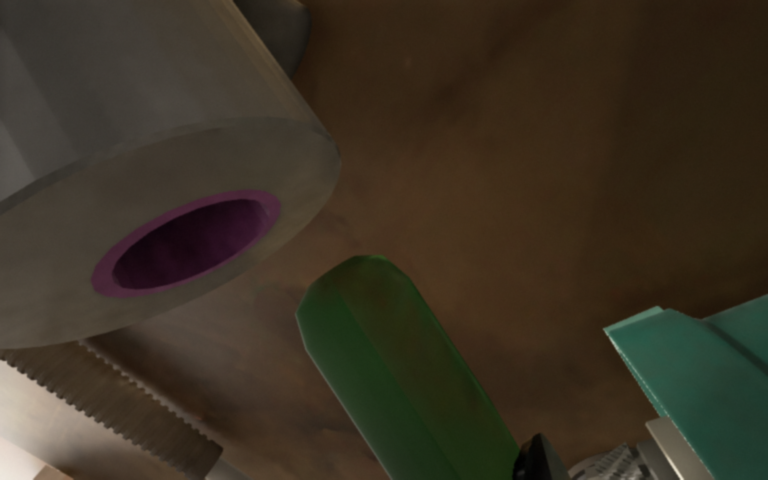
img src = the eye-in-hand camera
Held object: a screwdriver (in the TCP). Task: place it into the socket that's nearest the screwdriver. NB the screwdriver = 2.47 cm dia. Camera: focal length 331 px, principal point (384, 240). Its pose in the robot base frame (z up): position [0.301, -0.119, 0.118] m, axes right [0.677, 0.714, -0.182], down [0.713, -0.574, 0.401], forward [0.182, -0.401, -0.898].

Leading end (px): (332, 270)
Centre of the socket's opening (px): (201, 245)
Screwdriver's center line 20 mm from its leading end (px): (386, 354)
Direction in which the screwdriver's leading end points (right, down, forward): [-0.55, -0.83, 0.07]
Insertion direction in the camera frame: [-0.58, -0.81, 0.13]
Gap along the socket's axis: 15 mm
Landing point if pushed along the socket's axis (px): (293, 213)
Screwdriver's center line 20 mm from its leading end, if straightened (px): (389, 354)
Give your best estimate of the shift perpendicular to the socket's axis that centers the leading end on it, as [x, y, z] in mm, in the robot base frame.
[-5.8, -7.2, 16.5]
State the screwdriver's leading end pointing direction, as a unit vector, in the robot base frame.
[-0.95, 0.05, -0.30]
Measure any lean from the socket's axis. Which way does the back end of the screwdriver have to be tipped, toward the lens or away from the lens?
Toward the lens
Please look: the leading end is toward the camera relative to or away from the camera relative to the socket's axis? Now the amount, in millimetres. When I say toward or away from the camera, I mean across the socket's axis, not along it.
8 mm away
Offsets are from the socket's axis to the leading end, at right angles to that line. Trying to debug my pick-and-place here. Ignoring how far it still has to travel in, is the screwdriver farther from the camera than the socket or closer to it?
Farther
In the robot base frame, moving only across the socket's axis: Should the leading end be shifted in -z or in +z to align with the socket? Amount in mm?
16 mm +z
